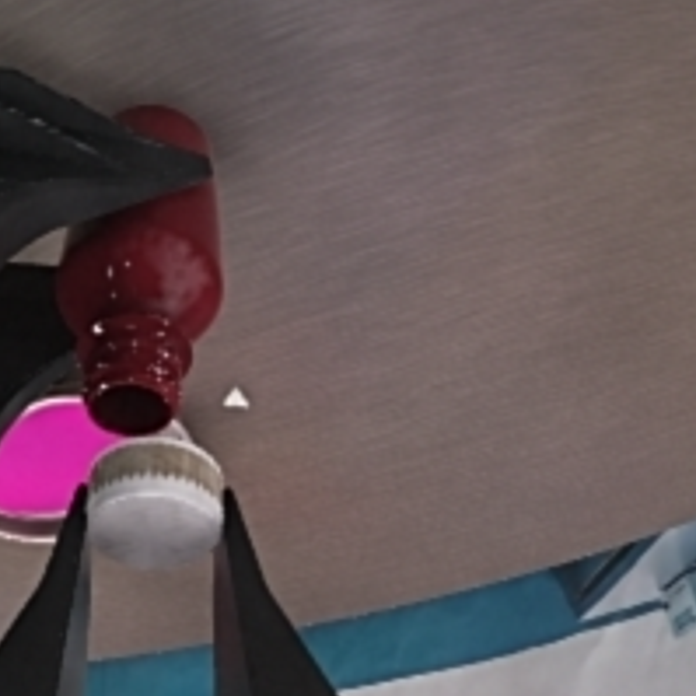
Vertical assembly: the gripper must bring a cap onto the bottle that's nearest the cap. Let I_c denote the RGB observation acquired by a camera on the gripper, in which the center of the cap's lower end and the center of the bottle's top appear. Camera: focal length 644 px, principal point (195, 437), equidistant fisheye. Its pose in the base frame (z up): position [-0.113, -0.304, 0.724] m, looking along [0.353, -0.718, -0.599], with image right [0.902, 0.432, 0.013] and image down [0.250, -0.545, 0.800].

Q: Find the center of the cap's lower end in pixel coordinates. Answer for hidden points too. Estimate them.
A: (155, 481)
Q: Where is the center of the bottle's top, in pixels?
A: (130, 411)
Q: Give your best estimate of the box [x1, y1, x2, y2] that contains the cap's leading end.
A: [88, 436, 221, 519]
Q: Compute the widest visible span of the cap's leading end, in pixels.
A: 133
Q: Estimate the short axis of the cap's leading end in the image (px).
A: 83
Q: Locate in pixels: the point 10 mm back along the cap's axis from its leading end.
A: (153, 517)
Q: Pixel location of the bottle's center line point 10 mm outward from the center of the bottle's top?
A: (128, 441)
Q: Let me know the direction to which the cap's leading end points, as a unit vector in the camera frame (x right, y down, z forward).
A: [-0.01, -0.74, 0.68]
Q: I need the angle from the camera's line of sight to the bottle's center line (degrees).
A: 51
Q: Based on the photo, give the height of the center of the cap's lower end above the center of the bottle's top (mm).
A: 28.5
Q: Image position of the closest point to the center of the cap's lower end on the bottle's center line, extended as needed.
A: (125, 503)
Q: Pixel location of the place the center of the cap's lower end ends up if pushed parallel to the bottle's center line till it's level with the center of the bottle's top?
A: (157, 386)
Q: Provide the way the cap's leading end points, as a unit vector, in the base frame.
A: [0.05, -0.09, -0.99]
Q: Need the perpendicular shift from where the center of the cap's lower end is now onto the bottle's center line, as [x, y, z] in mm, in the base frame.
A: [-2.8, -12.2, 0.0]
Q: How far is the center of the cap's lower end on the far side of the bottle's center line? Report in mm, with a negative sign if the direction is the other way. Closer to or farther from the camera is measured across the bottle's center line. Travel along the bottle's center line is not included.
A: -10.5
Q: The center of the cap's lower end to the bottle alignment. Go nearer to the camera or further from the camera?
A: Further
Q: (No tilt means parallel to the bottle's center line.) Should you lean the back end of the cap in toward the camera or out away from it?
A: away
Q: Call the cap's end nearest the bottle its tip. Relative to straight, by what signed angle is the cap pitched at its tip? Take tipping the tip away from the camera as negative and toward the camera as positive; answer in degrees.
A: -6°
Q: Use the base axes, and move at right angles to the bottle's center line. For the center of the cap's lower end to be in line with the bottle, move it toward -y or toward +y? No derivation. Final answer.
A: -y
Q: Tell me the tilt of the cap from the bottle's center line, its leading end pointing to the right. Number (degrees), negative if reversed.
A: 1
